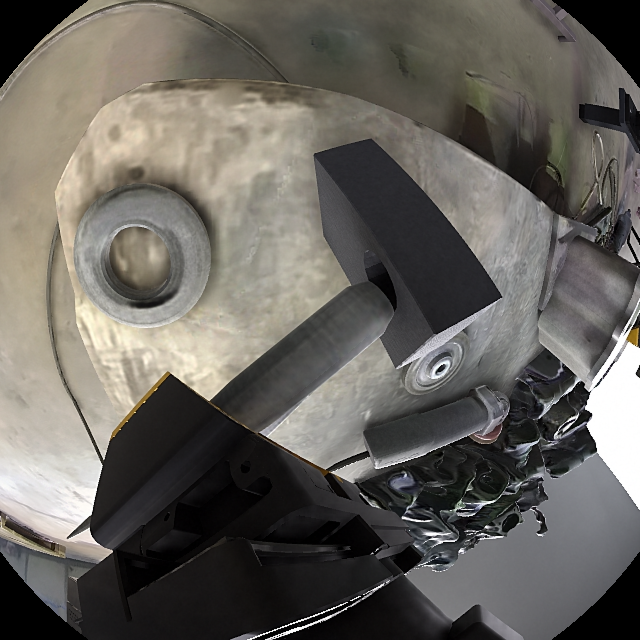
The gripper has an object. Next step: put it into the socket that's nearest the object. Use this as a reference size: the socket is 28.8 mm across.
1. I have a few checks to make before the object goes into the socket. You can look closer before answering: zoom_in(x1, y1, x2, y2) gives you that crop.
zoom_in(140, 200, 430, 490)
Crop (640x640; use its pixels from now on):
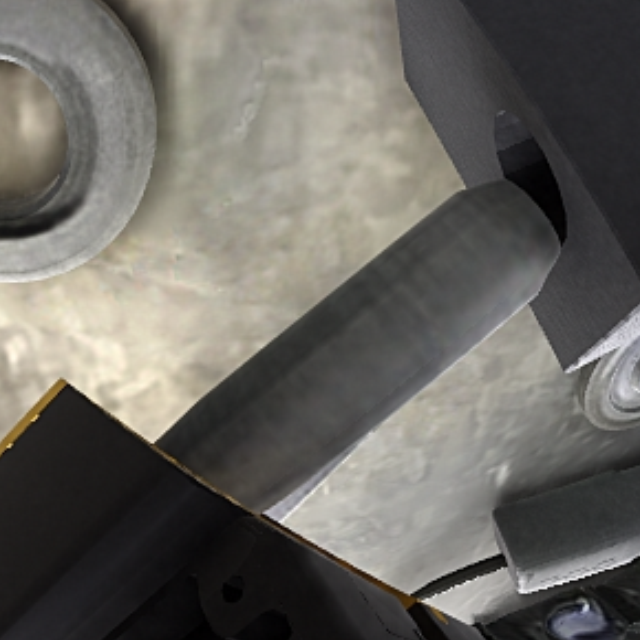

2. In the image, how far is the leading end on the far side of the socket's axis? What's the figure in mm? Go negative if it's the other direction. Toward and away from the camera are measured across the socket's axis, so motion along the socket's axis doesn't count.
-6

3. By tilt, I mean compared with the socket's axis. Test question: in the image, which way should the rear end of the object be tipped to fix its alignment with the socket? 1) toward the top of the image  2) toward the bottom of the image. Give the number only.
1

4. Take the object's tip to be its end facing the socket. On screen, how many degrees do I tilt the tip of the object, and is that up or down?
15°, down

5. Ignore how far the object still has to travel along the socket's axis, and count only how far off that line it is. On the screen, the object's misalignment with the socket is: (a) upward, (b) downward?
(b) downward

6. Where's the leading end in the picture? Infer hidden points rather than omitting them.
[527, 216]

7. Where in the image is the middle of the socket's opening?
[528, 180]

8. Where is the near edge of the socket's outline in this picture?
[551, 167]

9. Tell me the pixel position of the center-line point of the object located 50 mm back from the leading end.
[315, 391]

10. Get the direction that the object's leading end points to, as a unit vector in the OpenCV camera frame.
[0.77, -0.63, 0.08]

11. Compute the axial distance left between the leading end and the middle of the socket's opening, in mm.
5 mm

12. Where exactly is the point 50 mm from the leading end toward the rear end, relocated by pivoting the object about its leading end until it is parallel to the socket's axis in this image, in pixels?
[276, 328]

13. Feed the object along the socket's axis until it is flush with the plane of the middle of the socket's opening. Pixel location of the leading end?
[550, 206]
